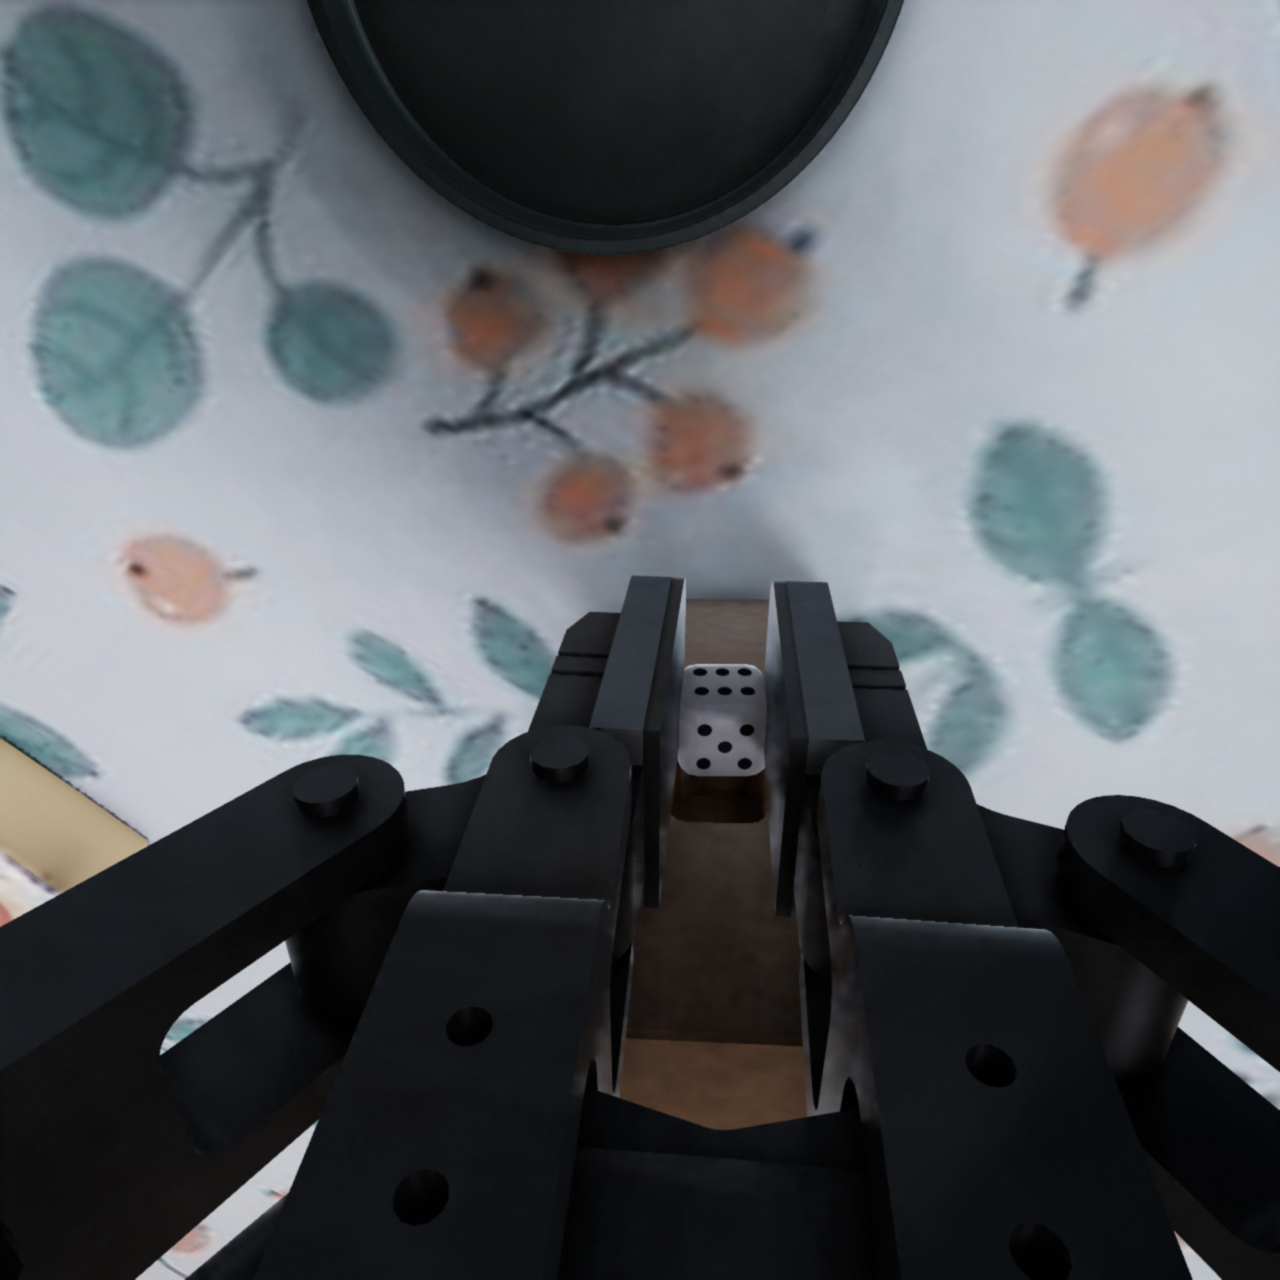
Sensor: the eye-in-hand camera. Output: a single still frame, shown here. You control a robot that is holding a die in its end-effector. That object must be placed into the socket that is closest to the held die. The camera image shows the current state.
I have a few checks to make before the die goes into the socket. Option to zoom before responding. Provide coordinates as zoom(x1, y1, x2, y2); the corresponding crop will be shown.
zoom(490, 570, 810, 890)
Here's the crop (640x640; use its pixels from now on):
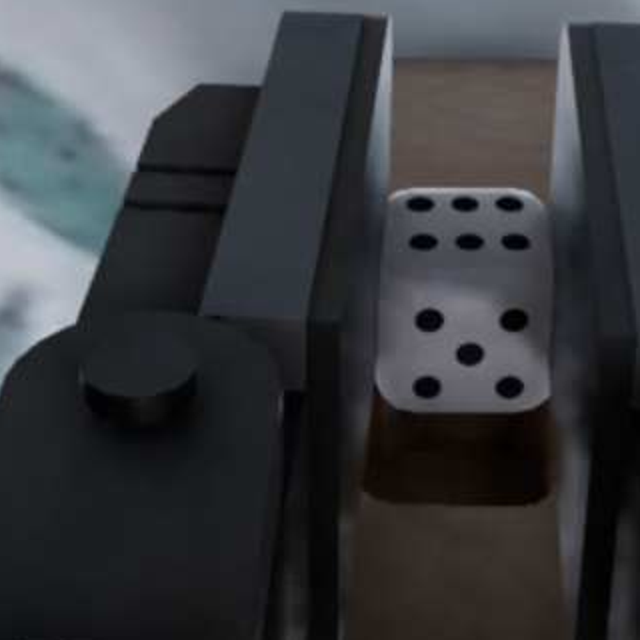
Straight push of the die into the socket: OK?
Not yet. Roll the die 4° clockwise, as seen from its back end. Shift the die 4.9 mm away from the camera. Then push it straight in.
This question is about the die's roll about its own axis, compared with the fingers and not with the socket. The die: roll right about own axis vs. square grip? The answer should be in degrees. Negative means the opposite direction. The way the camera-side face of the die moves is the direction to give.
+5
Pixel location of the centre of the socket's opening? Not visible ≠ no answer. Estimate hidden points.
(455, 439)
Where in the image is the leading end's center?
(460, 371)
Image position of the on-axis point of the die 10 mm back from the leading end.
(465, 250)
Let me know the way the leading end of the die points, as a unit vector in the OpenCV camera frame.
[0.01, 0.86, 0.51]
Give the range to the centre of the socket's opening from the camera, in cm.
13.7 cm
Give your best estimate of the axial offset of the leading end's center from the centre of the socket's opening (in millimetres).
10.0
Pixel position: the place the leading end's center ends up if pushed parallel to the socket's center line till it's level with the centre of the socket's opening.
(458, 483)
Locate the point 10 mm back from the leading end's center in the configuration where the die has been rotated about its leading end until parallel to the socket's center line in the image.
(462, 250)
